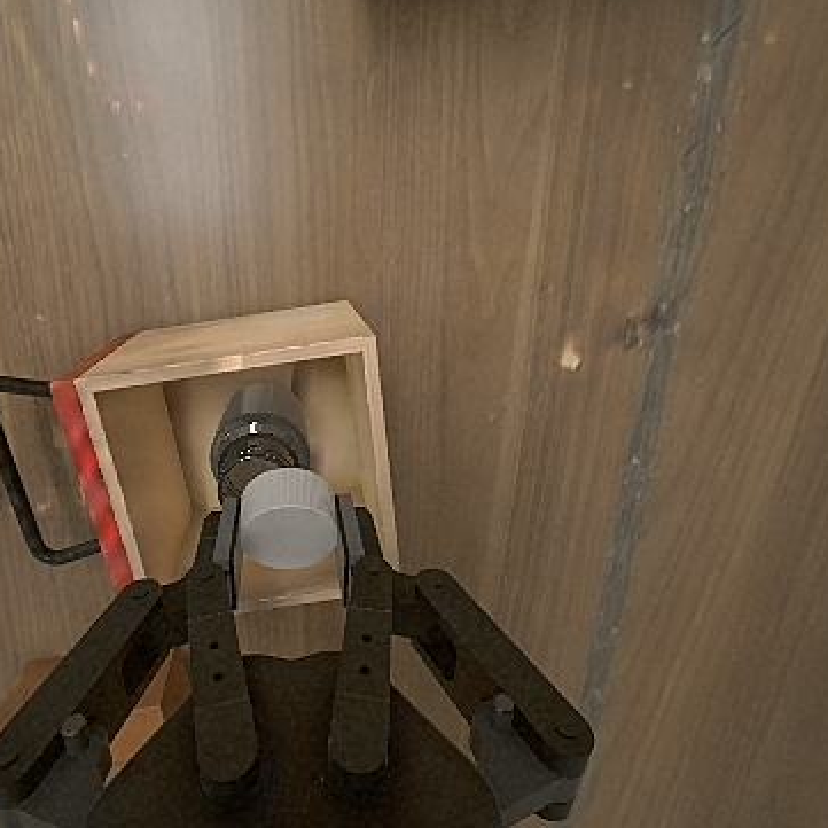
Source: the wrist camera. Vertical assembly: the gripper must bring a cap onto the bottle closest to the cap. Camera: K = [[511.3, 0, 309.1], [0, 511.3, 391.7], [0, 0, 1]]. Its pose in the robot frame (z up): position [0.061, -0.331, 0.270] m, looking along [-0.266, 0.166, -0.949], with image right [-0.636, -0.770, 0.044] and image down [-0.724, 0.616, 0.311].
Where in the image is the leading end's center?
(288, 500)
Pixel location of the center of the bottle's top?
(257, 491)
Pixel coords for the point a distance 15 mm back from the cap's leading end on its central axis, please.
(288, 532)
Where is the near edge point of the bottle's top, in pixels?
(258, 454)
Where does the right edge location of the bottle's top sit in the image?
(297, 493)
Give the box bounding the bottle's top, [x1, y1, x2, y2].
[216, 454, 297, 526]
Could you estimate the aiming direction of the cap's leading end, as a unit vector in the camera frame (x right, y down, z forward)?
[-0.05, -0.60, 0.80]
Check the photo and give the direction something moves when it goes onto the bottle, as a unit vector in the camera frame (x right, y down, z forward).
[-0.04, -0.31, 0.95]
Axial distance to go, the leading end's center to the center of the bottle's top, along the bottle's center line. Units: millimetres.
7 mm
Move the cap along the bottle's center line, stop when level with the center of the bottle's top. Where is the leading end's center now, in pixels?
(288, 491)
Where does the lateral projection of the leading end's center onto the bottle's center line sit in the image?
(256, 501)
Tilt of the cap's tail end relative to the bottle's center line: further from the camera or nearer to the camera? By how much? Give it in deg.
further, 19 degrees
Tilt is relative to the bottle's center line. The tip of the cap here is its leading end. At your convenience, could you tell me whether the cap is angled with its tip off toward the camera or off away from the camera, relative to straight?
Toward
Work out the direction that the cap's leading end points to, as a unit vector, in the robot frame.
[0.25, -0.20, -0.95]
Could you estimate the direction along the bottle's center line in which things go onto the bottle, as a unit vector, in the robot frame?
[0.00, 0.00, -1.00]
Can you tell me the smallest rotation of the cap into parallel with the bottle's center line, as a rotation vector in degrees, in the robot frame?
[12, 15, 0]
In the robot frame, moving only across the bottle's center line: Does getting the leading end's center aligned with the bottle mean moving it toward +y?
yes
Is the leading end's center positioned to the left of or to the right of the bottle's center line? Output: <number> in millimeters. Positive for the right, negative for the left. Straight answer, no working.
+13
